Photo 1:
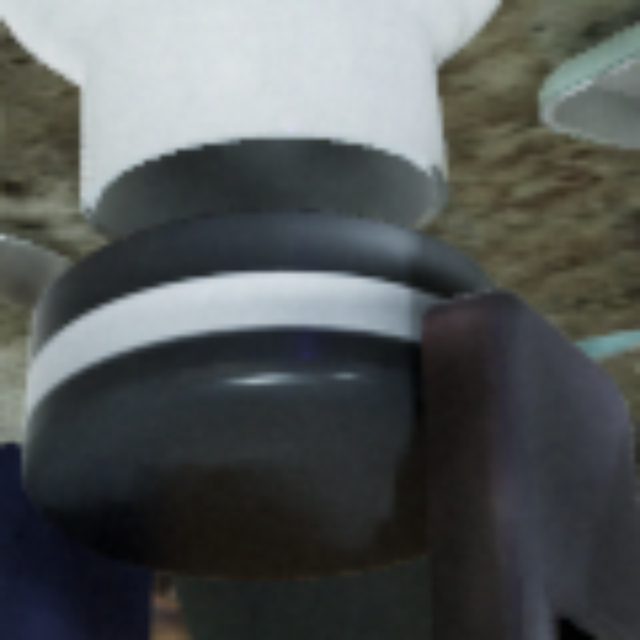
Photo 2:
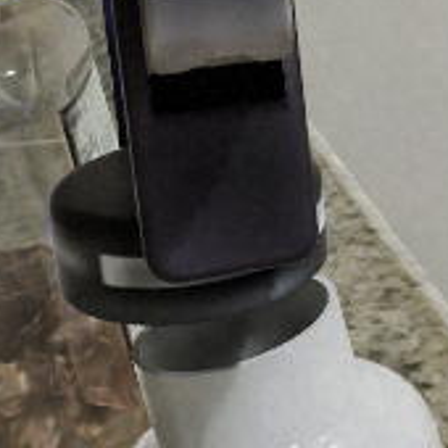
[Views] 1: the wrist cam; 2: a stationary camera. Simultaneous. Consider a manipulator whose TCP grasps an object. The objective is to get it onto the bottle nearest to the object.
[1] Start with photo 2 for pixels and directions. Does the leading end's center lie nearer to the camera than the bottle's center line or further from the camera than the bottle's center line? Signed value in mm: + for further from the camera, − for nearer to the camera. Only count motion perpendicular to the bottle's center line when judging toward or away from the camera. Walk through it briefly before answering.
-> Photo 2: leading end at (194, 262), bottle at (234, 319)
Photo 1: leading end at (268, 329), bottle at (265, 204)
Let g be the gap along the axis, d the offset away from photo 2's camera, and s the offset to the right in photo 2
s ≈ -3.4 mm
In photo 2 it looks 9.6 mm out along the axis: 0.92 g + 0.38 d = 9.6
In photo 1 it looks -0.3 mm across the axis (right is positive): -0.87 d - 0.49 s = -0.3
Solving: g = 9.5 mm, d = 2.3 mm
Final answer: 2.3
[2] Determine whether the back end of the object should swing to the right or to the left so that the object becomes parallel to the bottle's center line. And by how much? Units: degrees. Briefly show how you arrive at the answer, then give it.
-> Leading end at (194, 262)
10 mm back along its center line: (188, 199)
If it were straight, that would be at (177, 200)
The difference has a component of 11.0 px to the right
At about 6.83 px/mm, that's 11.0 / 6.83 = 1.6 mm
Its back end leans asin(1.6 / 10) = 9° that way, so its leading end points to the left
Final answer: 9 degrees left
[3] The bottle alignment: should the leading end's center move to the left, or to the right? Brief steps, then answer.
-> Leading end at (194, 262), bottle at (234, 319)
Gap along the axis ≈ 9.5 mm
Pushed straight on, it lands at (211, 320)
Its miss has a component of 22.8 px to the left
Scale that way ≈ 6.76 px/mm
Offset = 22.8 / 6.76 = 3.4 mm
Final answer: right
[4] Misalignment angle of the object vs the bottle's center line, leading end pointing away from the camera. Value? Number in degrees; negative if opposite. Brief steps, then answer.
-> If it were straight, the object would be seen about 71° from end-on
It's seen about 67° from end-on
Its back end leans 71 - 67 = 4° nearer to the camera, so its leading end points further from the camera
Final answer: 4
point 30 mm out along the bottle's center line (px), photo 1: (287, 585)
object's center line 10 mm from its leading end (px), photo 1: (273, 445)
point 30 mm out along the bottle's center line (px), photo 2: (181, 129)
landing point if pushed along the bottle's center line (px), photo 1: (262, 221)
